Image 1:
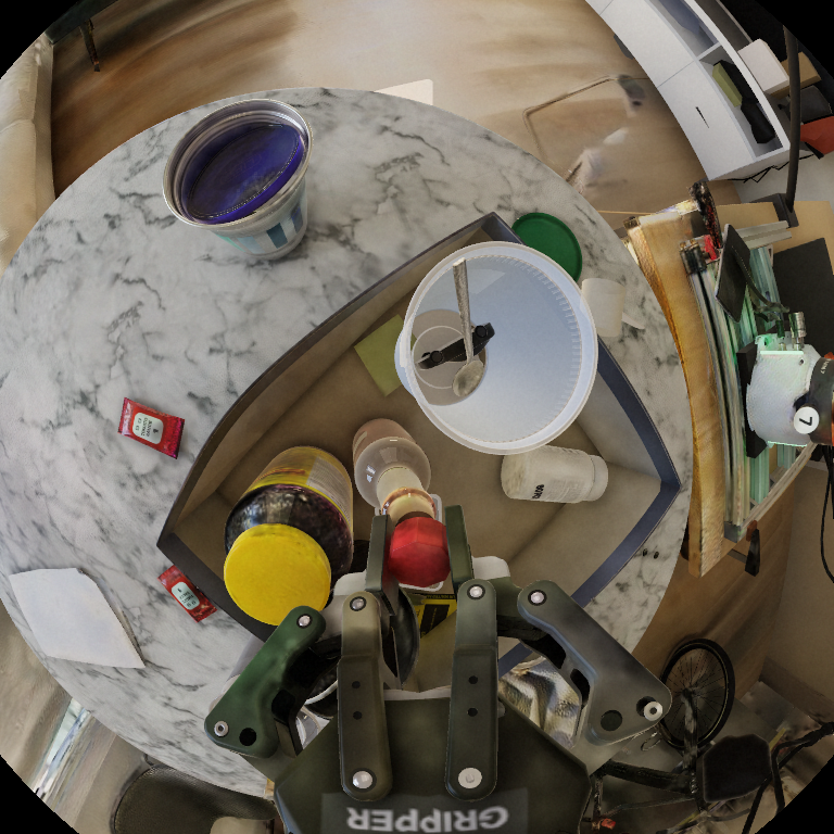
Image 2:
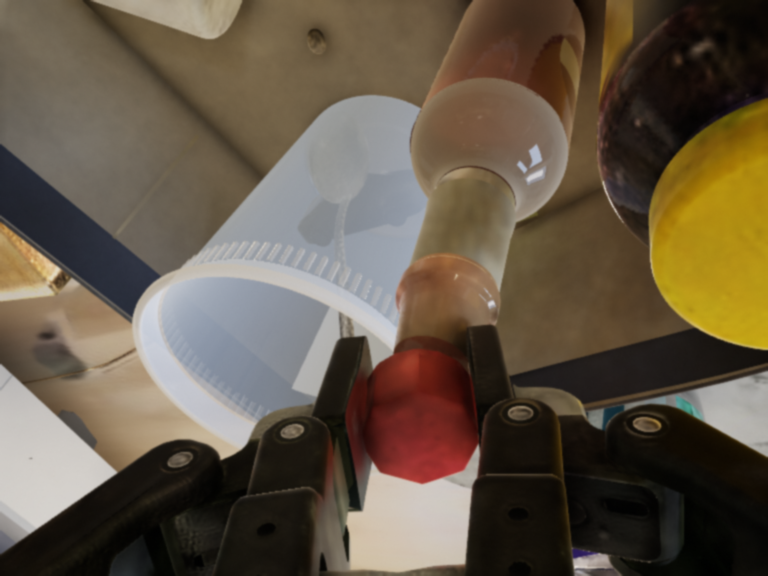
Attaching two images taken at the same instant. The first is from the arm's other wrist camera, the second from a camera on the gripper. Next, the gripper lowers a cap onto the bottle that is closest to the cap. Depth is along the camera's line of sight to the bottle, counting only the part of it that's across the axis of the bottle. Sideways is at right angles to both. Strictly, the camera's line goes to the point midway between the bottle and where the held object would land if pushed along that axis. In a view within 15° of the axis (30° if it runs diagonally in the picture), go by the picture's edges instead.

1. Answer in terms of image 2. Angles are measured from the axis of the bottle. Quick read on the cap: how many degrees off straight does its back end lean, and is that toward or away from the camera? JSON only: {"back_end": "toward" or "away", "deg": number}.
{"back_end": "toward", "deg": 16}
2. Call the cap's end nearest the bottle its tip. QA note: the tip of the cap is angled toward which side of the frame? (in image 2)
Left
